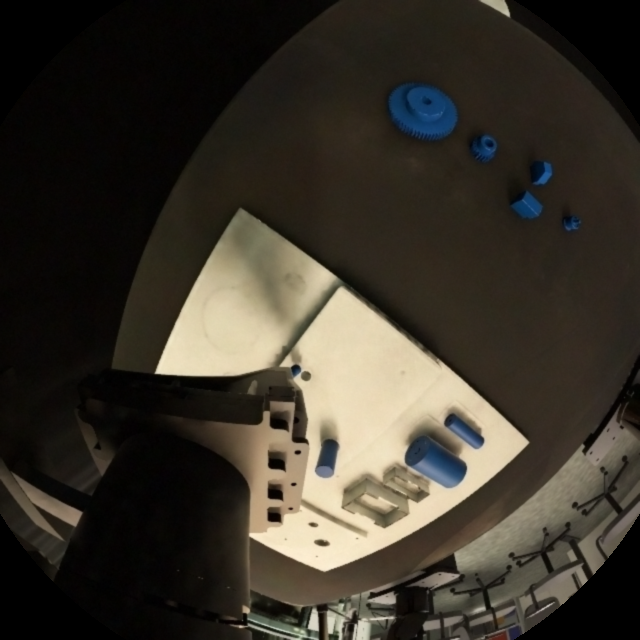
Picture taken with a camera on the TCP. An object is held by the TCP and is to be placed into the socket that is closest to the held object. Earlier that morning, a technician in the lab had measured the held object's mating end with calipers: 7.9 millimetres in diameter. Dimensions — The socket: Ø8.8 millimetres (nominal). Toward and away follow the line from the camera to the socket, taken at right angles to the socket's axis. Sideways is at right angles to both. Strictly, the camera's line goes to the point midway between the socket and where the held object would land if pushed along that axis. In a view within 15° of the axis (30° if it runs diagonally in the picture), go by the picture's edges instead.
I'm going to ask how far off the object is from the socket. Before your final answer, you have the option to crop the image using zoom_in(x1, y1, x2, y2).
zoom_in(250, 320, 350, 420)
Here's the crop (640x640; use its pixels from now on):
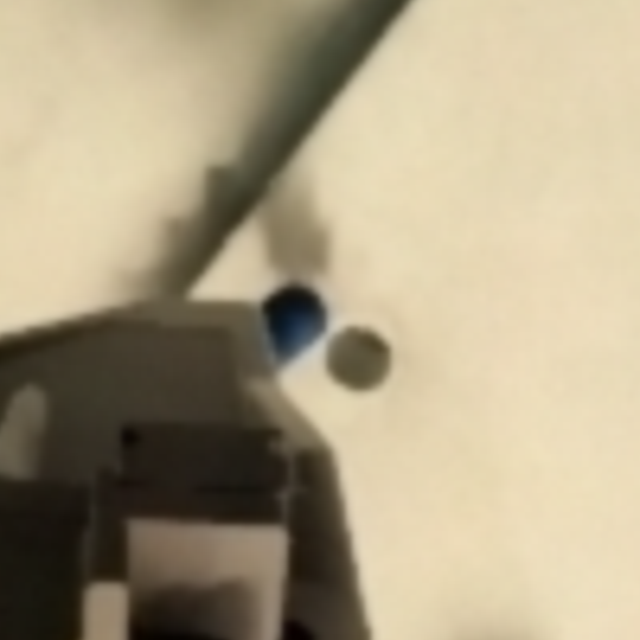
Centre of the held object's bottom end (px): (298, 313)
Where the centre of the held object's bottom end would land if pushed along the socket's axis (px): (311, 294)
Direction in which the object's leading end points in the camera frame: [0.32, -0.17, 0.93]
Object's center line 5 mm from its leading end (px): (282, 327)
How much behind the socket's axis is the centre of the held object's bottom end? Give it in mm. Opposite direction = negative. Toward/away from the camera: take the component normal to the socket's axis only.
-4.6
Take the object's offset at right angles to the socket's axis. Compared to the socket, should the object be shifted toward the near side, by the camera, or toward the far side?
Toward the far side, 4.6 mm.
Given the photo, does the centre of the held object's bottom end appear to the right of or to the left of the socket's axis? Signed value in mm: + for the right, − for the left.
-9.3
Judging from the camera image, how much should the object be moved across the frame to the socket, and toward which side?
9.3 mm toward the right
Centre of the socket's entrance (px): (357, 359)
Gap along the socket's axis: 6.7 mm
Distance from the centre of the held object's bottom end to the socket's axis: 10.4 mm
